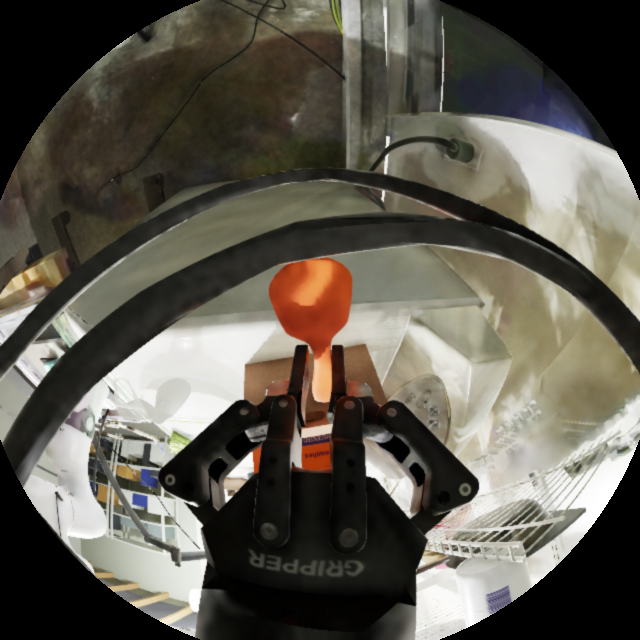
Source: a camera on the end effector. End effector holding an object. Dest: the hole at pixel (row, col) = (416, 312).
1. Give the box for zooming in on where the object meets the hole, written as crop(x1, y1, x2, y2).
crop(280, 350, 390, 460)
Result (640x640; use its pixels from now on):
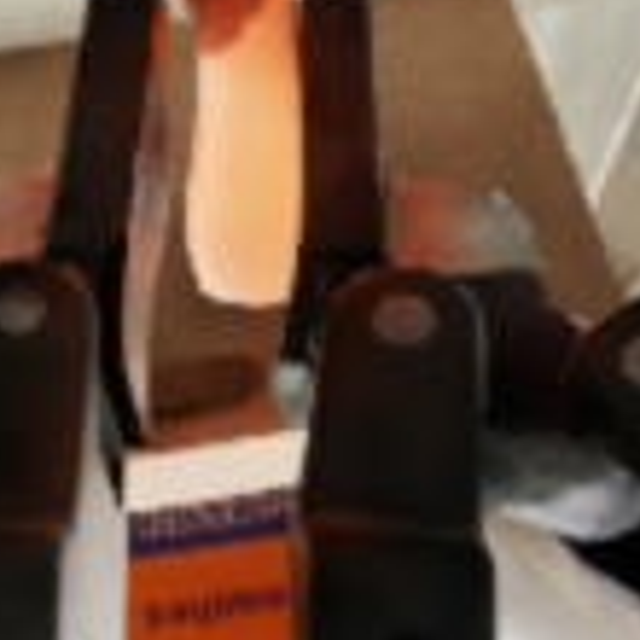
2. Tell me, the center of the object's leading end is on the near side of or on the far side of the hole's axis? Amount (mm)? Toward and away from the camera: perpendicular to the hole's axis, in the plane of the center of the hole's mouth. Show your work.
Leading end at (271, 284), hole at (188, 389)
Gap along the axis ≈ 14.6 mm
Pushed straight in, it lands at (274, 320)
Its miss has a component of 53.4 px to the far side
Scale that way ≈ 5.18 px/mm
Offset = 53.4 / 5.18 = 10.3 mm
Answer: 10.3 mm to the far side
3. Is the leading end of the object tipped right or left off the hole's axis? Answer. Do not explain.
Right
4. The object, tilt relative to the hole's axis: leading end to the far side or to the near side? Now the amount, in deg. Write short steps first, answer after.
If it were straight, the object would be seen about 26° from end-on
It's seen about 17° from end-on
Its tail end leans 26 - 17 = 9° to the near side, so its leading end points to the far side
Answer: 9° to the far side
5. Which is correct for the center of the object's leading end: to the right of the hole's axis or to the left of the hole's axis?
Right
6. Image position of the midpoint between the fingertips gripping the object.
(237, 34)
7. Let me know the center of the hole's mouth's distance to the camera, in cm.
24.1 cm
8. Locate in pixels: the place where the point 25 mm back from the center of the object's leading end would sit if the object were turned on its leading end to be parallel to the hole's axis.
(263, 212)
